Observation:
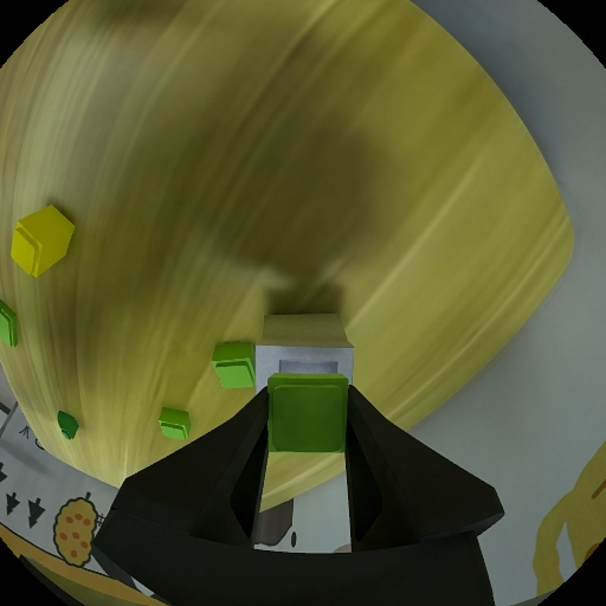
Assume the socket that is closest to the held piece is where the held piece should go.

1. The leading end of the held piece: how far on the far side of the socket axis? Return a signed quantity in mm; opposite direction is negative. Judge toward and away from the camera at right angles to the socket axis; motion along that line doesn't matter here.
-2.0
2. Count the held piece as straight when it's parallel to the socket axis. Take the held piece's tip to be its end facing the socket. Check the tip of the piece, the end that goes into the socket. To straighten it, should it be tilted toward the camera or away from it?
Toward the camera
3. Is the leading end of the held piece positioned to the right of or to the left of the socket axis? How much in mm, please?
0.0 mm
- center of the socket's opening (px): (307, 388)
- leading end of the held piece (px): (307, 406)
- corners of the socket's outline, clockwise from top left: (278, 359), (338, 361), (334, 414), (278, 413)
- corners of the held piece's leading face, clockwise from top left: (273, 372), (342, 373), (340, 438), (273, 437)
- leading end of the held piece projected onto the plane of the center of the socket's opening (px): (307, 385)
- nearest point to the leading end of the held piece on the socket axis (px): (307, 410)
